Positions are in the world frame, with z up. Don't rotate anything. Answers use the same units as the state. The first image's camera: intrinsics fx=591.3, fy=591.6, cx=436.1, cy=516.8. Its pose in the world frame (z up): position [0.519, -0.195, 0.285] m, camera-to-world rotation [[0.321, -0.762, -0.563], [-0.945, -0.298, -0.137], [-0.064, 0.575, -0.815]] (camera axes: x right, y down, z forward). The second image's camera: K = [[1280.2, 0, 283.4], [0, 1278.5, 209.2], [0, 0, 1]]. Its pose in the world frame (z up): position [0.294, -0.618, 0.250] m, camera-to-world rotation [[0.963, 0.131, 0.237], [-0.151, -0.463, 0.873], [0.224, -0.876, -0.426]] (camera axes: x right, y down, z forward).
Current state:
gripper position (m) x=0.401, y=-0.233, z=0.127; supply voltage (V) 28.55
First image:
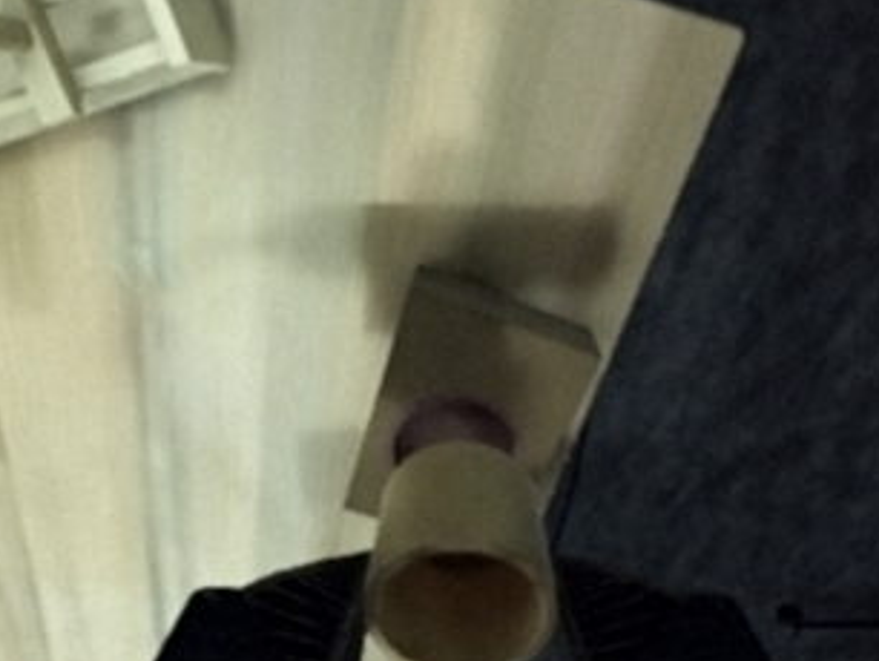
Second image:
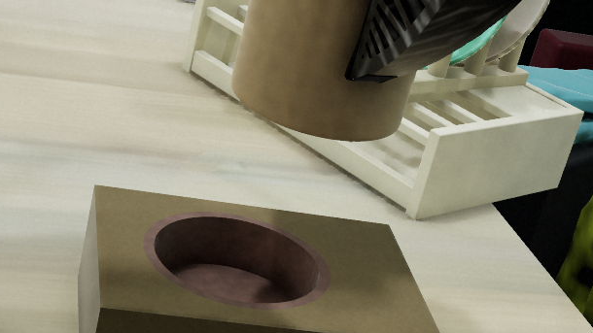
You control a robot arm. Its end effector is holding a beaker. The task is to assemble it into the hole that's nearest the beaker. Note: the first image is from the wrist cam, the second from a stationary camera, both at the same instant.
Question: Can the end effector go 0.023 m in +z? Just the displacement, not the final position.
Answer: x=0.000, y=0.000, z=0.023
